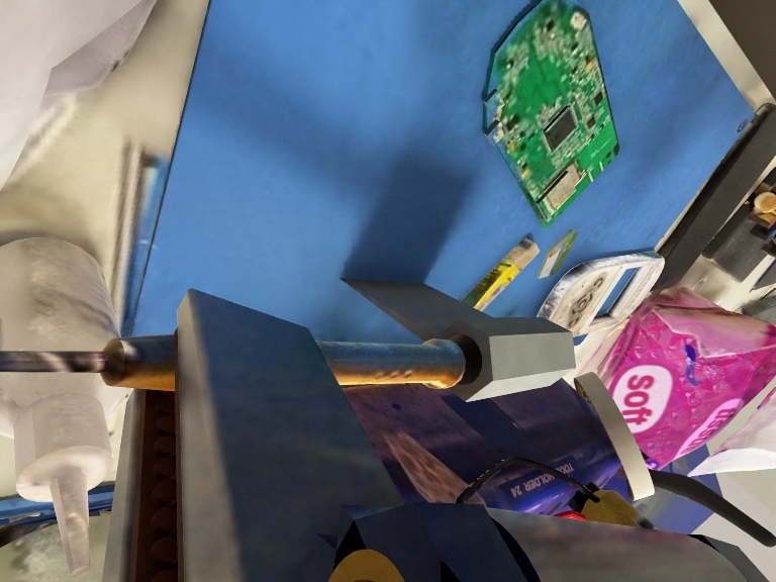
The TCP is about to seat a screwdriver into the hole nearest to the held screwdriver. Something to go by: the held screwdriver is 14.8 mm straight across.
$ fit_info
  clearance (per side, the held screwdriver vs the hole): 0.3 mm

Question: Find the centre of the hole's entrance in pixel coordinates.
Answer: [461, 359]

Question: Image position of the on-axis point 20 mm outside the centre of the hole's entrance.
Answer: [416, 364]

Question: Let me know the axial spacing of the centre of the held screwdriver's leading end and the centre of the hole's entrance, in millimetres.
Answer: 2 mm

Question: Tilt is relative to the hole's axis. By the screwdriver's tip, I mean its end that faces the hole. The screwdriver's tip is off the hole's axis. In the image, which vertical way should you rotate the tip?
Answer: Up

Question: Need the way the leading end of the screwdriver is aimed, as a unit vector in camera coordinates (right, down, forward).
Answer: [0.57, 0.13, 0.81]

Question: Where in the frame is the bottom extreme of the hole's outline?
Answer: [464, 385]

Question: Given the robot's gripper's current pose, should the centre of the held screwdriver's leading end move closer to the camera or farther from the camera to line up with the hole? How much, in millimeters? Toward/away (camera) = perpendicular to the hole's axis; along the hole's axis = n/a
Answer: Closer, 5 mm

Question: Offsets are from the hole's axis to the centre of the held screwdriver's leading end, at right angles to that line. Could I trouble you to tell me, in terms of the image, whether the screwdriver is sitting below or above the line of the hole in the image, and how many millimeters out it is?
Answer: Below, 1 mm

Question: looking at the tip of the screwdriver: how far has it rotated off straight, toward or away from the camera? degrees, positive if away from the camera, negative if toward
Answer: +14°

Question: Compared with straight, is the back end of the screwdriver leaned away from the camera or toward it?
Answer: Toward the camera

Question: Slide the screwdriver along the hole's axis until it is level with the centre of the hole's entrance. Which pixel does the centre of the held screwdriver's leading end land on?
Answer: [450, 363]
